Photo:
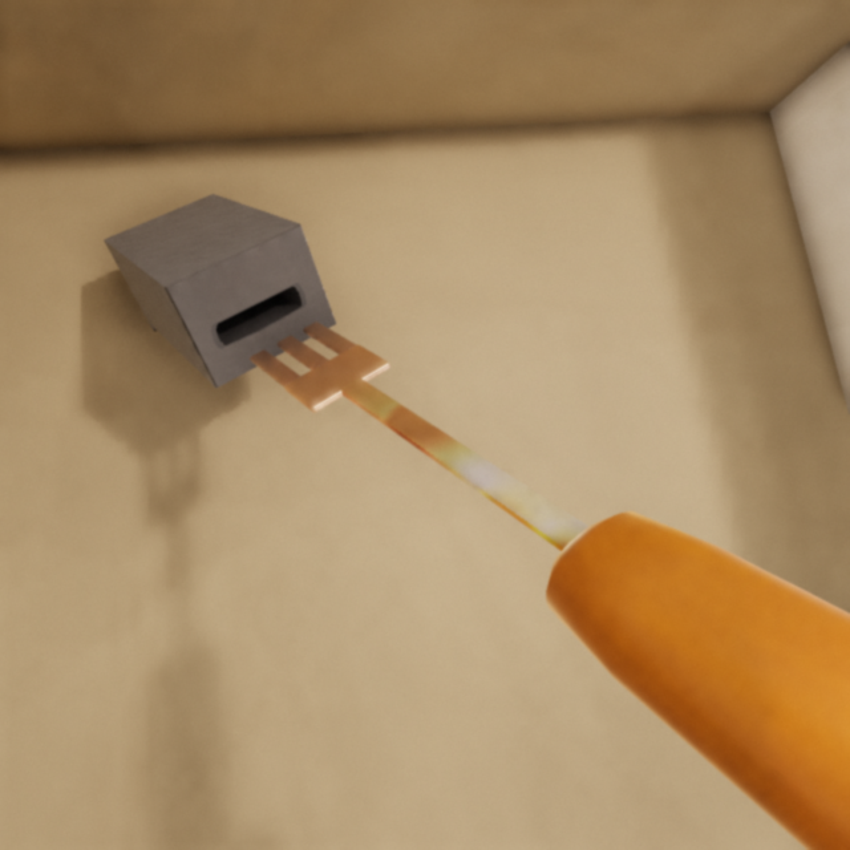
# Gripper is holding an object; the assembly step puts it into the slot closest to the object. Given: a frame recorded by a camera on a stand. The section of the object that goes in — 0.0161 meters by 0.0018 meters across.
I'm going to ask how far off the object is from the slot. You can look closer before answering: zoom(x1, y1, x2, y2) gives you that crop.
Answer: zoom(170, 200, 460, 490)
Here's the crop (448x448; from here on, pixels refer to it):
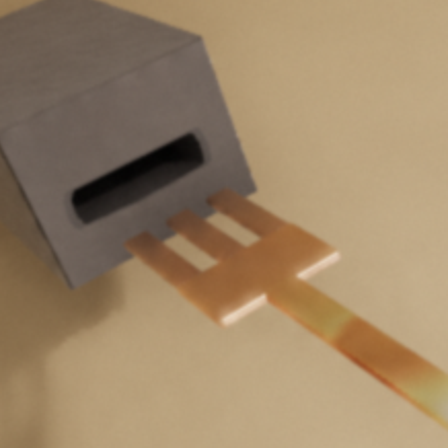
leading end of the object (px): (176, 216)
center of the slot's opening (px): (139, 178)
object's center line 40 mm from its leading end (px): (349, 327)
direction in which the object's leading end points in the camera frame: [-0.58, -0.36, 0.73]
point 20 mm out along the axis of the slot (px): (203, 219)
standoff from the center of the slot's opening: 13.1 mm
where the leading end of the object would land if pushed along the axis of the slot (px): (136, 190)
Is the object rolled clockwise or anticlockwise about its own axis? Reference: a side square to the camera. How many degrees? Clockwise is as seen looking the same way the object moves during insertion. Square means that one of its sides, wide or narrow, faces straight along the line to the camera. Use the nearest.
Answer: clockwise, 32°
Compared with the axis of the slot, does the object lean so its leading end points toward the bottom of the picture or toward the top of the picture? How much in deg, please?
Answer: 0°
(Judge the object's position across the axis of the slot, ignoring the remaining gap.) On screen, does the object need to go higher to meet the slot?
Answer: Yes
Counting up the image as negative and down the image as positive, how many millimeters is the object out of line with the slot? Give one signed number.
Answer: +1.5 mm
